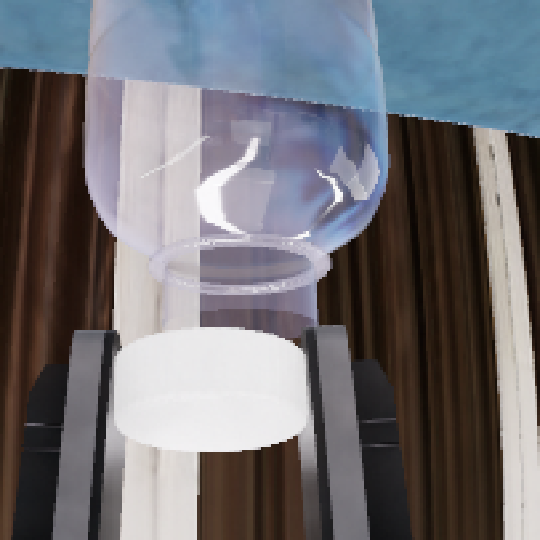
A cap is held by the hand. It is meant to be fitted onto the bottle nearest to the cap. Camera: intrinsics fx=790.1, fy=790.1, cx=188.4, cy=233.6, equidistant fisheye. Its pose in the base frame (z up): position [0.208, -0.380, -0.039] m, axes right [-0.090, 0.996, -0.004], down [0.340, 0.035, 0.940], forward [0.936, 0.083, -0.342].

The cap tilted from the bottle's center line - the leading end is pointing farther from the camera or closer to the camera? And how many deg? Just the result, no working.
Farther, 11°

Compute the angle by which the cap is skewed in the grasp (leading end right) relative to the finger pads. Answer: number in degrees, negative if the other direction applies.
0

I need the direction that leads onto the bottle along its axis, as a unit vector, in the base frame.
[0.00, 0.00, -1.00]

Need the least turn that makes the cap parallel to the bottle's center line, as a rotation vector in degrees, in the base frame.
[-1, 11, 0]

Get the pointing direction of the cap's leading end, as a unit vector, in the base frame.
[0.18, 0.02, -0.98]

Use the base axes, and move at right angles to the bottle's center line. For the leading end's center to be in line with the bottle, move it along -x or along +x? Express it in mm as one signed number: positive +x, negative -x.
-1.9

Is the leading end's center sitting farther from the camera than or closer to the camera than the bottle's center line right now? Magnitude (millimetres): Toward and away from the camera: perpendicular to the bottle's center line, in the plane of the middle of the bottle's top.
Farther, 1.2 mm
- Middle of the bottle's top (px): [239, 271]
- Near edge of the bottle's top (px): [240, 240]
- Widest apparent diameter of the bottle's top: 183 px
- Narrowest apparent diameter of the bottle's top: 55 px
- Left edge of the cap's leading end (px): [114, 365]
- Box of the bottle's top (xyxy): [147, 240, 330, 295]
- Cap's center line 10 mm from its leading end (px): [210, 423]
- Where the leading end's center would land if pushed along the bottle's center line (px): [210, 273]
